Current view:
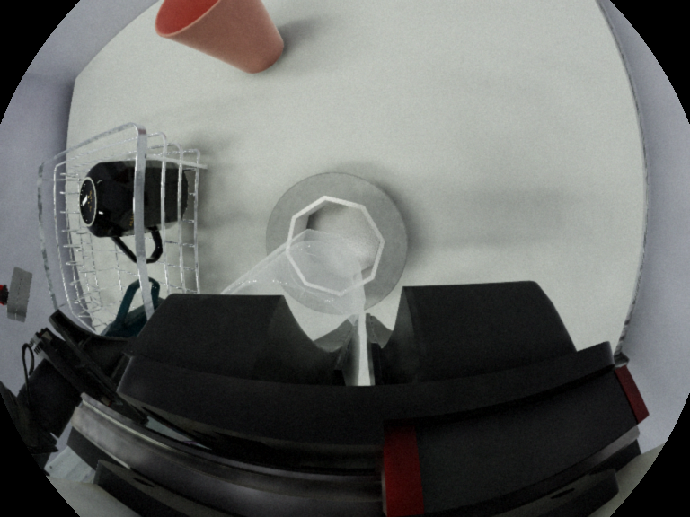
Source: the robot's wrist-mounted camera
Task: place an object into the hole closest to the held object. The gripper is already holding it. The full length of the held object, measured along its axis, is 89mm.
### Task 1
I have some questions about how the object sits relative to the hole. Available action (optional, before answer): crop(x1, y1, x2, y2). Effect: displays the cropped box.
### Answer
crop(240, 160, 430, 350)
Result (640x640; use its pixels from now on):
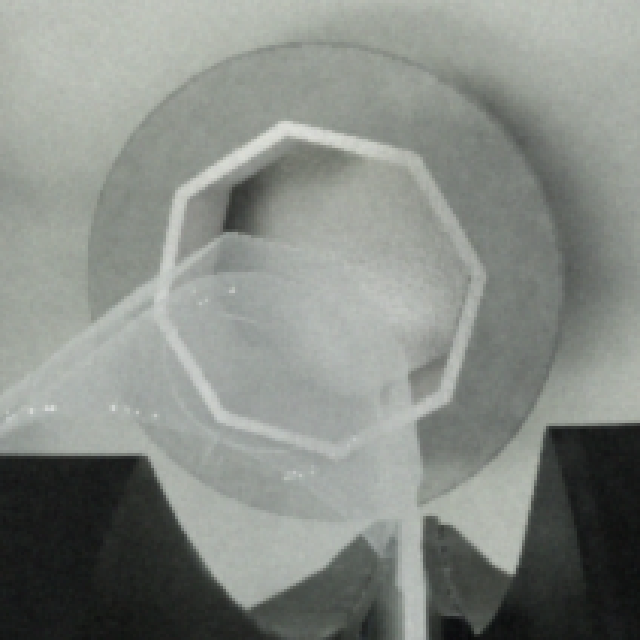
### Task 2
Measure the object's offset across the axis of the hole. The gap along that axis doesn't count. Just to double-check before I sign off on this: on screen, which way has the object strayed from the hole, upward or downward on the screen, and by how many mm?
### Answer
Downward, 13.7 mm
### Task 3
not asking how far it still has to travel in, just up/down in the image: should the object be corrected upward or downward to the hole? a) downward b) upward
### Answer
b
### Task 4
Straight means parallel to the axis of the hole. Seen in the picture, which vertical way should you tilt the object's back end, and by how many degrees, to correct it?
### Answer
Up, 12°
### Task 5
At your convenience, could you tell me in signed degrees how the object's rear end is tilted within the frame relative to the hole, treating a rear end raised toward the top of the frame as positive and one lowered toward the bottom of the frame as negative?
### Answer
-12°
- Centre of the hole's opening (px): [311, 294]
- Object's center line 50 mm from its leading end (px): [210, 492]
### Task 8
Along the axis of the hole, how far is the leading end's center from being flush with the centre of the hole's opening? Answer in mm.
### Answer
Hard to tell from this far: roughly 12 to 35 mm. A closer look would settle it.
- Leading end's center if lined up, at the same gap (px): [296, 309]
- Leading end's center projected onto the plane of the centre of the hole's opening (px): [279, 346]
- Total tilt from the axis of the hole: 13 deg
